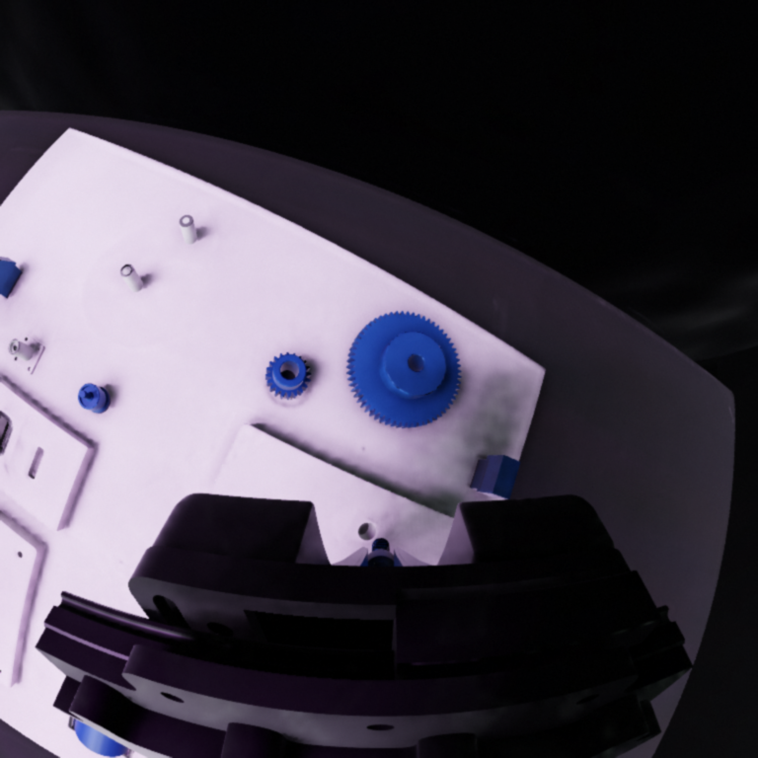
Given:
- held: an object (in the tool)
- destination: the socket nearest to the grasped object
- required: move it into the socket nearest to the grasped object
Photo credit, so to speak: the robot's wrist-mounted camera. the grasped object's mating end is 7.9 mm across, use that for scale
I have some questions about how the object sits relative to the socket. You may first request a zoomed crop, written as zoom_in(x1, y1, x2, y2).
zoom_in(330, 490, 430, 590)
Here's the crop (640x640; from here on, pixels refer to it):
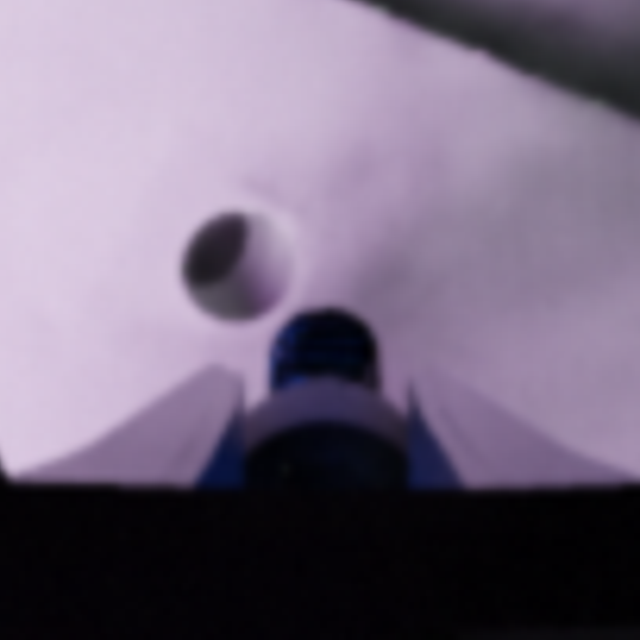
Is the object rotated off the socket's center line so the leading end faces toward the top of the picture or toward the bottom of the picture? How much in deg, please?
8° up
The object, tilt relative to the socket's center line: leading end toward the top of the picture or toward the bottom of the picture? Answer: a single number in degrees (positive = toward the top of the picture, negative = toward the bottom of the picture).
8
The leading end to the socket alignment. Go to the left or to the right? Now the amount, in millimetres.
4.0 mm left
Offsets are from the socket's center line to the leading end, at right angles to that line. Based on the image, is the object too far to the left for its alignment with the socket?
No
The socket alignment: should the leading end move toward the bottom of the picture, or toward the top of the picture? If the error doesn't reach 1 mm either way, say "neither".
up
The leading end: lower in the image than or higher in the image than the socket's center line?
lower
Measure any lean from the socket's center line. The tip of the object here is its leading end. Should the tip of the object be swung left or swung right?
It should be swung left.
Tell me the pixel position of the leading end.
(324, 354)
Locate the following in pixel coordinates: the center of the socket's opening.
(240, 266)
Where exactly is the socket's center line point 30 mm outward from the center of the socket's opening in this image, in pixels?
(362, 352)
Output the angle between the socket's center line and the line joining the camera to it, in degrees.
19
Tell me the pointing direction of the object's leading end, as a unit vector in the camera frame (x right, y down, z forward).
[0.00, 0.06, 1.00]
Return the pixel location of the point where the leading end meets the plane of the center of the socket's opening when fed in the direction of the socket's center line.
(290, 329)
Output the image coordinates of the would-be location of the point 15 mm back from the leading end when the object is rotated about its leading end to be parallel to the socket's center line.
(390, 402)
